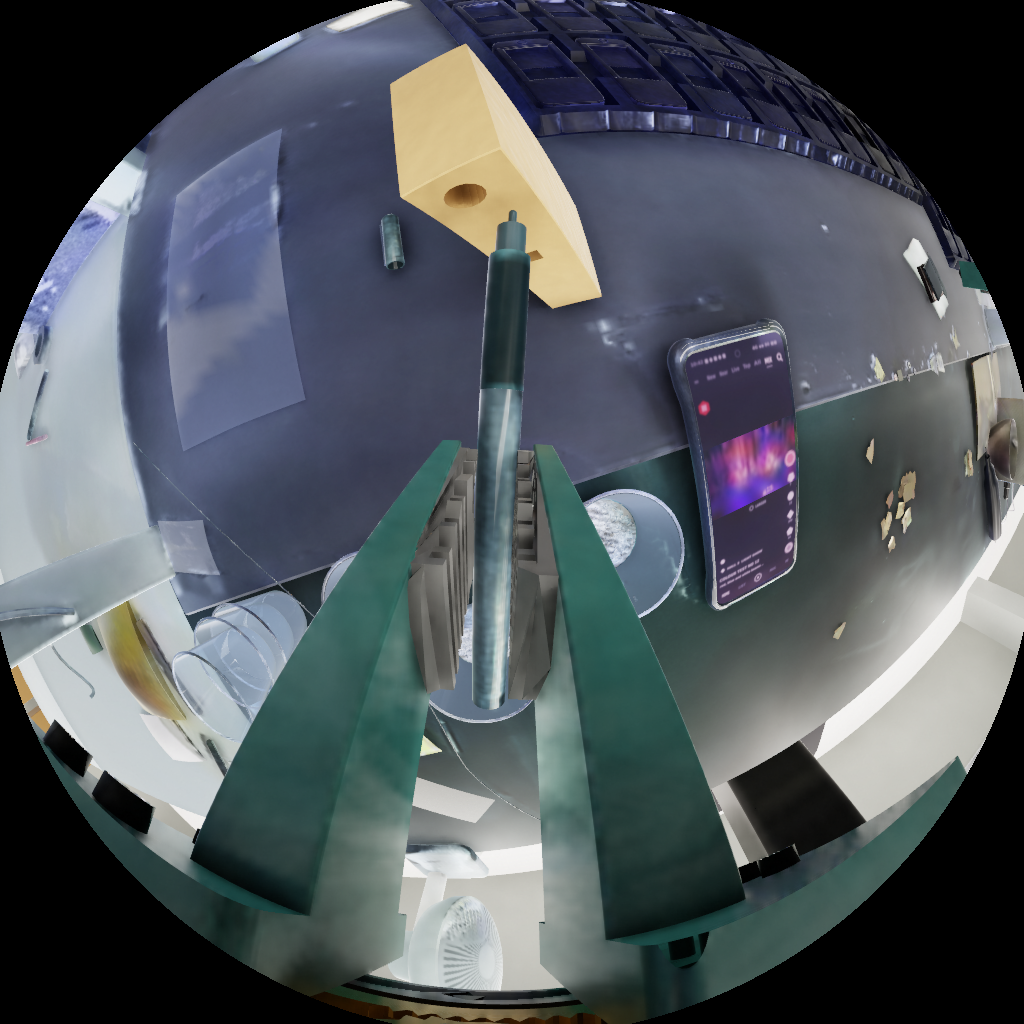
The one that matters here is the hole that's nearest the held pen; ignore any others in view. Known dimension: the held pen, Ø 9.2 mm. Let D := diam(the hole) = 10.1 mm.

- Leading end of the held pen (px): [513, 210]
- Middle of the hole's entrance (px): [465, 196]
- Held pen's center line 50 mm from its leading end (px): [500, 412]
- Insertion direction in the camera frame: [-0.18, -0.96, -0.20]
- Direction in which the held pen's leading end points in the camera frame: [0.05, -0.97, -0.22]
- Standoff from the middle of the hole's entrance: 6.3 mm
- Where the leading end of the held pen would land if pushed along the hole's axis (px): [508, 192]
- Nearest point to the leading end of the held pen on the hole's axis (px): [469, 215]
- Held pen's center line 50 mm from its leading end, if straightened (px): [557, 409]
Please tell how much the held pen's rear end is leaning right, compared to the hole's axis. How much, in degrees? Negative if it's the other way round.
-14
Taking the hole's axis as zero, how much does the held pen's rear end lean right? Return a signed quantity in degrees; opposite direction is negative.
-14
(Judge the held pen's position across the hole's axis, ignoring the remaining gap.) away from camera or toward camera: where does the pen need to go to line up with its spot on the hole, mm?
toward camera, 1.8 mm
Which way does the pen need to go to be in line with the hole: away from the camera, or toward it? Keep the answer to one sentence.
It needs to go toward the camera.
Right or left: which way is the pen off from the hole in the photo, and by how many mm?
Right, 10.1 mm
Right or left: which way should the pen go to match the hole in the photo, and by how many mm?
Left, 10.1 mm
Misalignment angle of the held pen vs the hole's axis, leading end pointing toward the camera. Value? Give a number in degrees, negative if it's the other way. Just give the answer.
0
